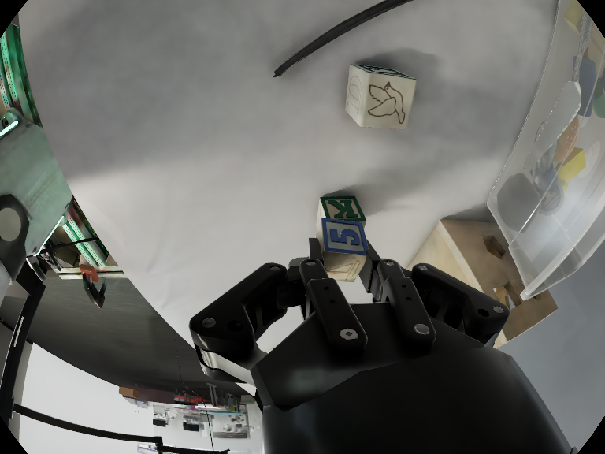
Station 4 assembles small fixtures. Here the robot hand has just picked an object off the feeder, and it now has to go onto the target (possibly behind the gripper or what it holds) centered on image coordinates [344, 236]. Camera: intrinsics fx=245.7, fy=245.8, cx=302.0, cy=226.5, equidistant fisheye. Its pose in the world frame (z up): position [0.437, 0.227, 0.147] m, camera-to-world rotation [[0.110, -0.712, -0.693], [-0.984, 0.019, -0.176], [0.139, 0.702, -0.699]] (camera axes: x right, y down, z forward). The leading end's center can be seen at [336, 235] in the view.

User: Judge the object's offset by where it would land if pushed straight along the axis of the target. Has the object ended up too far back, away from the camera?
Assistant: No
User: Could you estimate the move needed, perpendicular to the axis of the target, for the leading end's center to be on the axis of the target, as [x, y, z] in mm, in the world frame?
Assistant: [-4.6, -7.8, 0.0]
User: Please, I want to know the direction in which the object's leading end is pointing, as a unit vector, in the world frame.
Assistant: [0.02, -0.13, -0.99]
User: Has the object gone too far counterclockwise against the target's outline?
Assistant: No
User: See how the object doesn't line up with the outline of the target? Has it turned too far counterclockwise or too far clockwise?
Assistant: clockwise
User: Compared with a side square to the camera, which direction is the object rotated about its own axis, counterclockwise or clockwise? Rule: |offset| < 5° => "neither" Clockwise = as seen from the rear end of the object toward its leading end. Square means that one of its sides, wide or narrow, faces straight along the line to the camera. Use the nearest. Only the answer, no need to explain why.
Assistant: Clockwise
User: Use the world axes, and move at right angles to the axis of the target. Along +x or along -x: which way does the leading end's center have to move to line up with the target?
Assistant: -x
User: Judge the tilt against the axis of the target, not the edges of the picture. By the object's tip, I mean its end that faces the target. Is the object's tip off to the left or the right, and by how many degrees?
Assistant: The right, 7°
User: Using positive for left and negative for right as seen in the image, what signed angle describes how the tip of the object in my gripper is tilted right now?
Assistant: -7°
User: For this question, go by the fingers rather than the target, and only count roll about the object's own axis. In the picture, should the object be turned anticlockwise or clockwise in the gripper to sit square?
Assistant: anticlockwise
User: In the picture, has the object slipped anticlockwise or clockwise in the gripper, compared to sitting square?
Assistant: clockwise
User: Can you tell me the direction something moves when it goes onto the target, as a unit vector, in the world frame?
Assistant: [0.00, 0.00, -1.00]
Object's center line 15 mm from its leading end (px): [338, 251]
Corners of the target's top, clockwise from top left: [327, 222], [367, 220], [358, 248], [322, 251]
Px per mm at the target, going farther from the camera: 0.9
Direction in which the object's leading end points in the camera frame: [0.00, -0.71, 0.70]
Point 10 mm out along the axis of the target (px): [347, 246]
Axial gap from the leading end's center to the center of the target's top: 2.3 mm
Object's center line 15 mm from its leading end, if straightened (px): [341, 251]
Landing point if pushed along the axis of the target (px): [335, 232]
